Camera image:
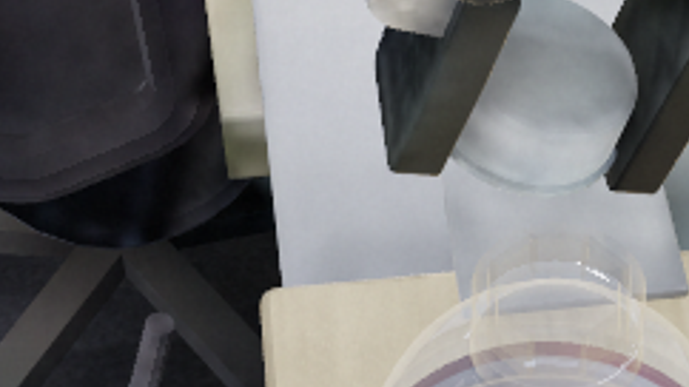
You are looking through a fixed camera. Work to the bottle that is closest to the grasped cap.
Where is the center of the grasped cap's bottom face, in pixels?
[520, 115]
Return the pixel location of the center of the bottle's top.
[559, 285]
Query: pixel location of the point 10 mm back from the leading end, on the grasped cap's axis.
[543, 69]
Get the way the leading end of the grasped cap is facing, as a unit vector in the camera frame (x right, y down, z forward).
[-0.31, 0.55, 0.77]
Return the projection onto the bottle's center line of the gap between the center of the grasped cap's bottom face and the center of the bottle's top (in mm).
21.1 mm
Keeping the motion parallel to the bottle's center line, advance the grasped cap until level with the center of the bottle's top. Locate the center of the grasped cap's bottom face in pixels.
[518, 217]
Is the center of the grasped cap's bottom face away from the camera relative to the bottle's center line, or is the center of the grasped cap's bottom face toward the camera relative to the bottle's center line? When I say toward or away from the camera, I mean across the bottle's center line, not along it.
away
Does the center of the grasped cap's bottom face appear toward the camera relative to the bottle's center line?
no
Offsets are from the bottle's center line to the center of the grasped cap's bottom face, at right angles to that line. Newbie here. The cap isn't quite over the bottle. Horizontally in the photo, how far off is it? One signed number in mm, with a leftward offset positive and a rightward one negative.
+6.3 mm
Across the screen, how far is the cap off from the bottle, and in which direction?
6.3 mm to the left
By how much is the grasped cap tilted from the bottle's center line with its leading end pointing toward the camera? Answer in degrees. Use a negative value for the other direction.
-4
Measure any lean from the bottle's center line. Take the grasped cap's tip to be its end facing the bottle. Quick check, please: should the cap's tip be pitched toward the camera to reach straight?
Yes
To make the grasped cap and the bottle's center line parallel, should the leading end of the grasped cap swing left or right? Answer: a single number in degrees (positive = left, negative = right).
-17
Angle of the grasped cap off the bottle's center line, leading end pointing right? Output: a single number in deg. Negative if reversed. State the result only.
-17
